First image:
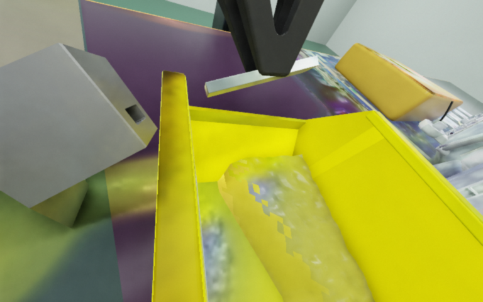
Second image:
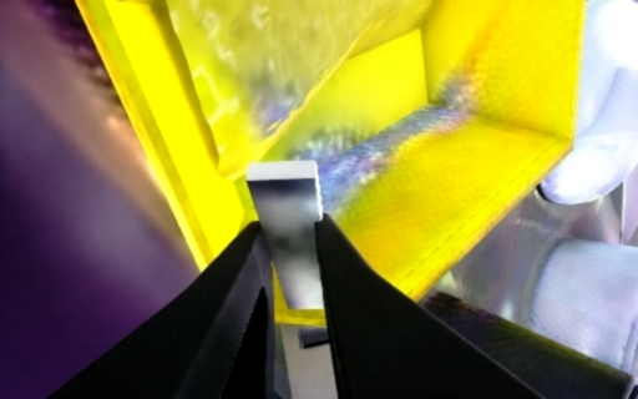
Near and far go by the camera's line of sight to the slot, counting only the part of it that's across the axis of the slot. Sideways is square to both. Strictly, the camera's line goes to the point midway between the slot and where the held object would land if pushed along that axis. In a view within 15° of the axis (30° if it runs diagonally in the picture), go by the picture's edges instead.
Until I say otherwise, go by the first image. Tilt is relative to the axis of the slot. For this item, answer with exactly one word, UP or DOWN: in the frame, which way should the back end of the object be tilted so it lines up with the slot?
UP
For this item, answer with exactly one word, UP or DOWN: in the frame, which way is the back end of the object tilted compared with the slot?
DOWN
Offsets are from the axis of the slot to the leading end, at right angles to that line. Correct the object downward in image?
No
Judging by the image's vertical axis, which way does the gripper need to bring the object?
Up
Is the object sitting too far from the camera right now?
Yes
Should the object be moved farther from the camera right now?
No
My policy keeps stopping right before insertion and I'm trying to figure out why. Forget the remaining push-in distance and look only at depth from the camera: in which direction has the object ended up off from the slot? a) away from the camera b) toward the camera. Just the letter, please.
a
